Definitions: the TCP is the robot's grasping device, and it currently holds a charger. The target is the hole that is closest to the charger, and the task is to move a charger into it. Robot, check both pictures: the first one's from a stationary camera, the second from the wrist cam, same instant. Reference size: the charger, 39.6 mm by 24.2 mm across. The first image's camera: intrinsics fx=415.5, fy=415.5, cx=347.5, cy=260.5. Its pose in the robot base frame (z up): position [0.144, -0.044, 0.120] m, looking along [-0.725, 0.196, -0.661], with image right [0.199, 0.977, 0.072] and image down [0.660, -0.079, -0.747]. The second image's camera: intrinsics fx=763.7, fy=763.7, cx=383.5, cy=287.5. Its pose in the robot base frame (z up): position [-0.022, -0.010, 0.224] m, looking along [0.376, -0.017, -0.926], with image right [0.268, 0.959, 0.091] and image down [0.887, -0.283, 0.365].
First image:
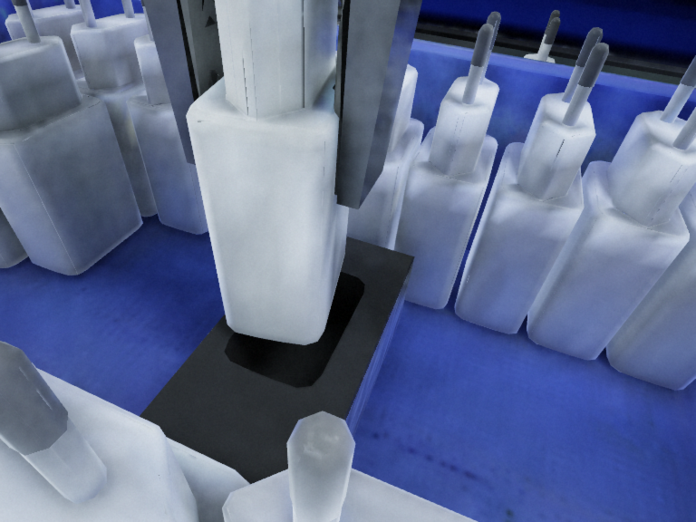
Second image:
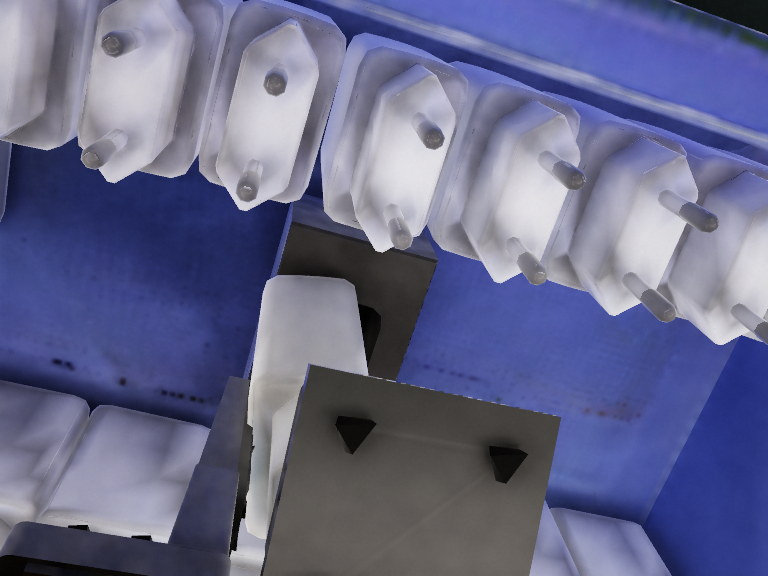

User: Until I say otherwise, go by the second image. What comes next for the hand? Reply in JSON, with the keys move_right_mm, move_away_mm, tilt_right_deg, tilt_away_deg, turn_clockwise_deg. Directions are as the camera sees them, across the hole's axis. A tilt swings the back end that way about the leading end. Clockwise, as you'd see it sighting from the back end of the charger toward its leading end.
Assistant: {"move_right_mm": 3.9, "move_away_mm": 7.9, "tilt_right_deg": 0, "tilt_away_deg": -1, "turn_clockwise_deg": 12}
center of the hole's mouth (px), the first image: (301, 314)
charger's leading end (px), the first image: (292, 284)
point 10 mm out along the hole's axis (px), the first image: (301, 287)
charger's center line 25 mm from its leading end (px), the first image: (289, 209)
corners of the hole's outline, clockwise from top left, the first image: (293, 256), (370, 280), (311, 394), (215, 356)
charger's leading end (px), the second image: (306, 343)
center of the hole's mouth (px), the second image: (321, 364)
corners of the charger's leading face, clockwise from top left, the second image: (263, 271), (358, 277), (346, 409), (258, 405)
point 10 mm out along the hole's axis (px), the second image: (322, 382)
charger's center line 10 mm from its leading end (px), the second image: (306, 361)
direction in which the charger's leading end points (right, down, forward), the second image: [-0.09, -0.38, 0.92]
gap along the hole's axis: 3 mm
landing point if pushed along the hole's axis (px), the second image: (306, 338)
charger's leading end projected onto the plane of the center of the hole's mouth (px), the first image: (292, 291)
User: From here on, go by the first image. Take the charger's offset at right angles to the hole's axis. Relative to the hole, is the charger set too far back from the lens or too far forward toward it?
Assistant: Too far back from the lens, 9 mm.
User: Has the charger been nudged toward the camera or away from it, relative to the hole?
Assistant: Away from it
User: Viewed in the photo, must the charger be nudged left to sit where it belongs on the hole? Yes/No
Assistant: No
